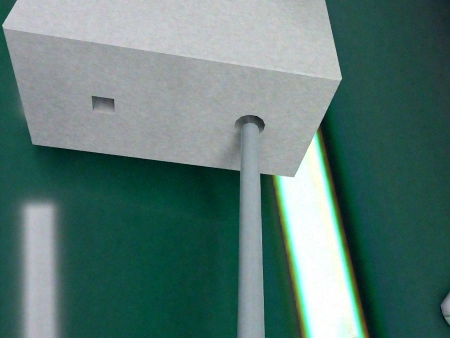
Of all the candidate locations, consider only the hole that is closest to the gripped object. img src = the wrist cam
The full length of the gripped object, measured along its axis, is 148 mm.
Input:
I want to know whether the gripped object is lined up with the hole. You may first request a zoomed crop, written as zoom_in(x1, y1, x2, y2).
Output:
zoom_in(180, 90, 300, 210)
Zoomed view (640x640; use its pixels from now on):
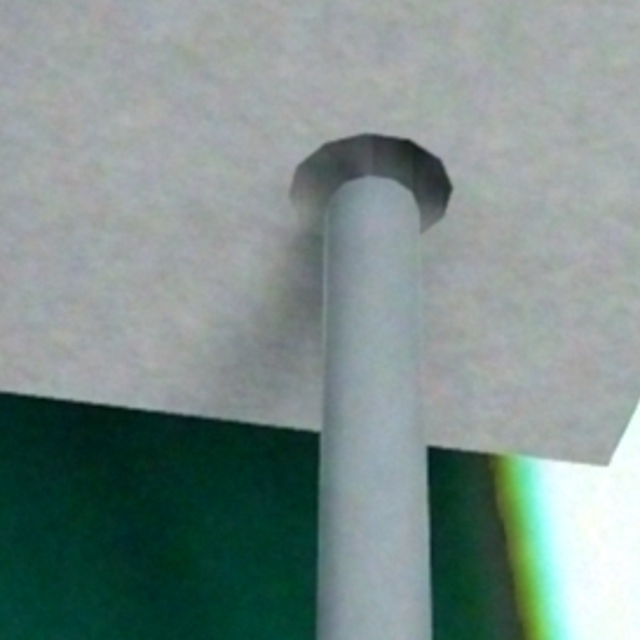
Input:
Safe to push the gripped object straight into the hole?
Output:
No. Tilt the gripped object's back end 8° further from the camera, pivoting on its leading end. Then guide it straight in.
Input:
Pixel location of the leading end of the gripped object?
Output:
(372, 213)
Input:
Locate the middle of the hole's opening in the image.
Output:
(370, 192)
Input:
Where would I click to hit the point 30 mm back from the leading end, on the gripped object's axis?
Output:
(373, 500)
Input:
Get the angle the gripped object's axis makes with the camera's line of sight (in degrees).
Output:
38°
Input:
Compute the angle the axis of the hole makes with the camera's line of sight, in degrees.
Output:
46°
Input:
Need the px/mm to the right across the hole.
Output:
13.4
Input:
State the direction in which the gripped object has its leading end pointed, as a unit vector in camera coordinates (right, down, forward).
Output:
[0.04, -0.69, 0.73]
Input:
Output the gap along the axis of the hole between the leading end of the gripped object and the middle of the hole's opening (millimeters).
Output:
2.1 mm
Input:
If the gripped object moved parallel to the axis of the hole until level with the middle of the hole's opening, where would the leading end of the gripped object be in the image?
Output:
(371, 192)
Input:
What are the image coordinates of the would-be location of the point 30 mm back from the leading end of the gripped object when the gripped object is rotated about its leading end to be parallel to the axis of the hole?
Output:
(376, 541)
